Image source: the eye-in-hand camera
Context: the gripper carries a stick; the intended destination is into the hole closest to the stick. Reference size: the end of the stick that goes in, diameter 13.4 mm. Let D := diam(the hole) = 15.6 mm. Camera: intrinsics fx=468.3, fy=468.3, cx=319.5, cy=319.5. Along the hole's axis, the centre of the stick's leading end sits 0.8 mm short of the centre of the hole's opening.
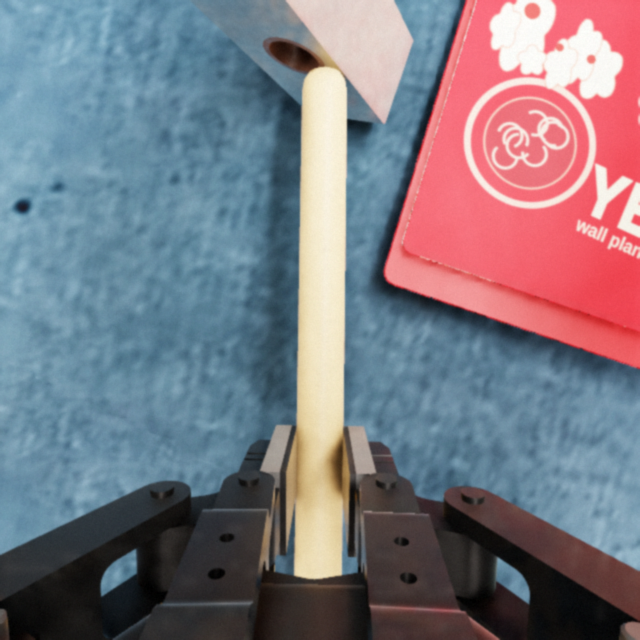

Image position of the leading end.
[324, 69]

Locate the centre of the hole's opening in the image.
[294, 57]

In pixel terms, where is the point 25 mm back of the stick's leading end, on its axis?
[323, 157]

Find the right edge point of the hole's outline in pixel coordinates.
[319, 67]

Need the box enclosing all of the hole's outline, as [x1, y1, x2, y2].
[268, 41, 319, 71]

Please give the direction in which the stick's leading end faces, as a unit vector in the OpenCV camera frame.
[0.01, -0.99, -0.11]

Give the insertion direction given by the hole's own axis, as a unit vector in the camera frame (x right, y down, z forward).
[0.32, -0.94, -0.09]

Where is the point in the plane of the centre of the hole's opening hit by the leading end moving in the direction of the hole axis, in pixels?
[325, 66]

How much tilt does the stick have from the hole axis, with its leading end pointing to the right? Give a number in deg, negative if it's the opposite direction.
-18

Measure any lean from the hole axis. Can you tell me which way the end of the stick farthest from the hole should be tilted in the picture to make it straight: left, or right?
Left

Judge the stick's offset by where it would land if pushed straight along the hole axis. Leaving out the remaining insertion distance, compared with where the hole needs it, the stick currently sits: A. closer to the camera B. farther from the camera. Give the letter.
A
